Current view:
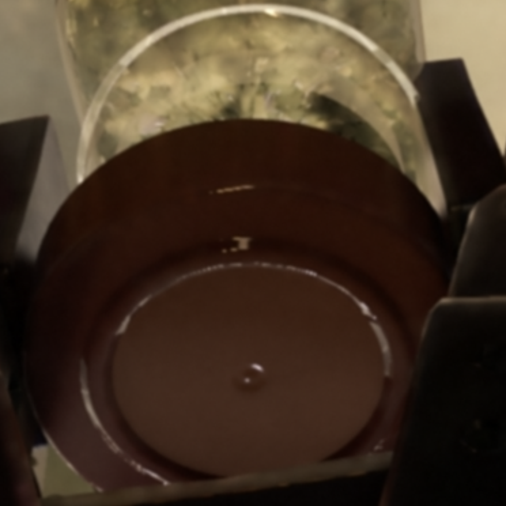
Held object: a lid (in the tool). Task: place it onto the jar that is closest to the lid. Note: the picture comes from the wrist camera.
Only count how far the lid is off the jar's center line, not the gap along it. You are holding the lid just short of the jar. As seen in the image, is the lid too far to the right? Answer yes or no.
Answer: No
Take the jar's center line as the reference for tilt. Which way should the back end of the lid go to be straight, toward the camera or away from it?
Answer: Toward the camera, by 2°.
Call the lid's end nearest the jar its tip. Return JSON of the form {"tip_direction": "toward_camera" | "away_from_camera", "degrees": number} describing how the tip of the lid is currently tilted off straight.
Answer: {"tip_direction": "toward_camera", "degrees": 2}
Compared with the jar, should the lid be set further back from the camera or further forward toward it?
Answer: Further forward
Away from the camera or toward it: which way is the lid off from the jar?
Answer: away
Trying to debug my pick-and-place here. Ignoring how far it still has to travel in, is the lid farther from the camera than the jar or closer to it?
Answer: Farther
